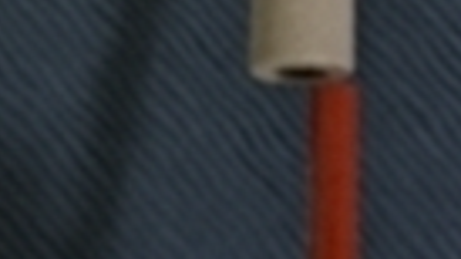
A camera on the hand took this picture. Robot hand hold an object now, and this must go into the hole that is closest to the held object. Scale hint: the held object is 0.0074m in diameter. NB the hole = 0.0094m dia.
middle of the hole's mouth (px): (301, 72)
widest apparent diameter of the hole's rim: 58 px
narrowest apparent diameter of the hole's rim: 13 px
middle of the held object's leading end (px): (333, 88)
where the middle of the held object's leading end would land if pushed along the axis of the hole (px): (333, 72)
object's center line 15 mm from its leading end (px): (332, 182)
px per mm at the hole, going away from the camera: 1.4
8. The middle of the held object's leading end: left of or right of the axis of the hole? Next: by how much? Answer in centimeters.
right, 0.52 cm
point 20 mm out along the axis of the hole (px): (298, 198)
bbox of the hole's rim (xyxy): [272, 66, 330, 79]
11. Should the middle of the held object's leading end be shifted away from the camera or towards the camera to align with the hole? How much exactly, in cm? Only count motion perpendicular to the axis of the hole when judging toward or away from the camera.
Hard to tell from this view: somewhere between 0.60 cm towards and 0.50 cm away. A closer look or another angle would help.
